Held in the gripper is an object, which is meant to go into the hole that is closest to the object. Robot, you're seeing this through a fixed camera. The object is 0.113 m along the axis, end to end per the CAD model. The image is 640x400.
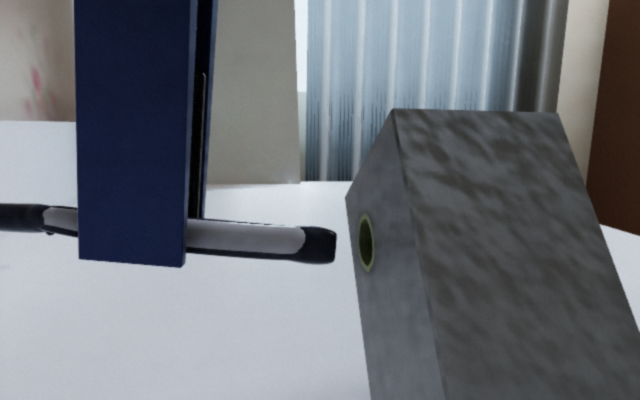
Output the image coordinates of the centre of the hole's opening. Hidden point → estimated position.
[365, 242]

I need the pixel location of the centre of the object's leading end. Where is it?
[335, 247]

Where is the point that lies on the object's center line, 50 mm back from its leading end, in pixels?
[158, 230]

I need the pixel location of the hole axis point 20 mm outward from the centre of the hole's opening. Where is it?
[292, 244]

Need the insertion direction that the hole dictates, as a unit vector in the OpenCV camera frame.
[0.98, -0.01, 0.20]

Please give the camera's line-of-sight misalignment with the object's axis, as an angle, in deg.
87 deg

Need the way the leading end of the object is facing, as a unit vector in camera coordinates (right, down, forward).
[1.00, 0.10, 0.01]

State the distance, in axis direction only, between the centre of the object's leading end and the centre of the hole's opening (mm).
7.2 mm

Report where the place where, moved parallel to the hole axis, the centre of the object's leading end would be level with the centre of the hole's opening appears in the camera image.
[359, 246]

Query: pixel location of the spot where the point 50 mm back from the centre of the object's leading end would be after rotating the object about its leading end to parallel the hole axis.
[148, 254]

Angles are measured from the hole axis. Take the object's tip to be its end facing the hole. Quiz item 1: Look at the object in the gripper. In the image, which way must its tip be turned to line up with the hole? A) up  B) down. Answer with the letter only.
A

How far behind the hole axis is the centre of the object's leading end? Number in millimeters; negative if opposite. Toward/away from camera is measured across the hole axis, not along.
5.6

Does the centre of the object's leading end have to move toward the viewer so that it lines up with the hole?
Yes

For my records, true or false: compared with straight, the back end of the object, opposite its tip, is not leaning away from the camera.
False

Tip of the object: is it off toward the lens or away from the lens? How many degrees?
Toward the lens, 10°

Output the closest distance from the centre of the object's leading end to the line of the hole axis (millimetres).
5.7 mm
